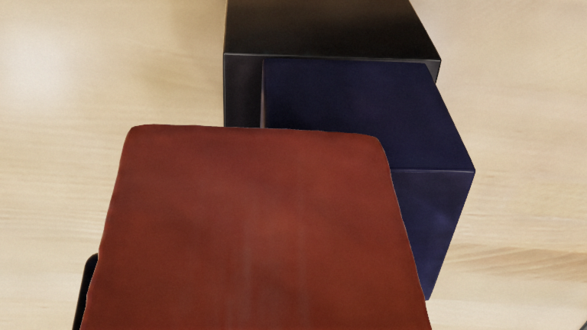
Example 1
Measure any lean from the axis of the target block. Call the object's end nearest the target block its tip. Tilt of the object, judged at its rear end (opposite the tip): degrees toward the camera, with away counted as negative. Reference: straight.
-4°

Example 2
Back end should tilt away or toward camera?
toward

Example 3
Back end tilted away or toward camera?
away

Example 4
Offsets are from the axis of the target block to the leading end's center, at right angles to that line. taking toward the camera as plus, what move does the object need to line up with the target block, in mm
-18.9 mm

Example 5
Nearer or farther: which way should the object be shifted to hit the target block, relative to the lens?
Farther

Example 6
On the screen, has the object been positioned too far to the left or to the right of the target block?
It has been positioned too far to the left.
